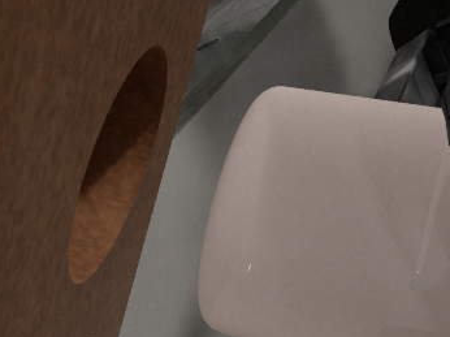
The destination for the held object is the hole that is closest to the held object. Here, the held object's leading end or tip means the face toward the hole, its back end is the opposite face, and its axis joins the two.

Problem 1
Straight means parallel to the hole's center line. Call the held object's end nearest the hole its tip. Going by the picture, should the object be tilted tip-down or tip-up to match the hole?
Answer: tip-up
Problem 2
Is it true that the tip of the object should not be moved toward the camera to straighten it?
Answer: No
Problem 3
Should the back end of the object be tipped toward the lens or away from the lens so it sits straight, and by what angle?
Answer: Away from the lens, 7°
